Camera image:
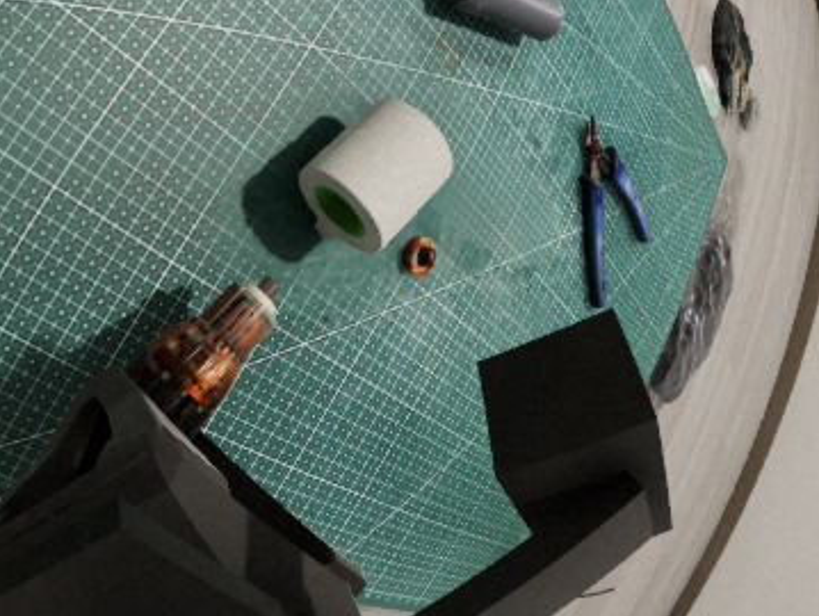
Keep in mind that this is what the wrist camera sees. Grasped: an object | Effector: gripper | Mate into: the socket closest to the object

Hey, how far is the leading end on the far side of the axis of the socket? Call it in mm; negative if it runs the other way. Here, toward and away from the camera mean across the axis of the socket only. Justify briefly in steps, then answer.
Leading end at (274, 282), socket at (339, 212)
Gap along the axis ≈ 36.4 mm
Pushed straight in, it lands at (350, 207)
Its miss has a component of 11.1 px toward the camera
Scale that way ≈ 1.12 px/mm
Offset = 11.1 / 1.12 = 9.9 mm
Final answer: -9.9
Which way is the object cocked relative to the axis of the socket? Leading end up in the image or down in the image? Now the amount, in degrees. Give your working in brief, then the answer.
Leading end at (274, 282)
50 mm back along its center line: (162, 396)
If it were straight, that would be at (159, 393)
The difference has a component of 4.5 px down in the image
At about 3.28 px/mm, that's 4.5 / 3.28 = 1.4 mm
Its rear end leans asin(1.4 / 50) = 2° that way, so its leading end points up in the image
Final answer: Up, 2 degrees
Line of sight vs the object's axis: 78 degrees
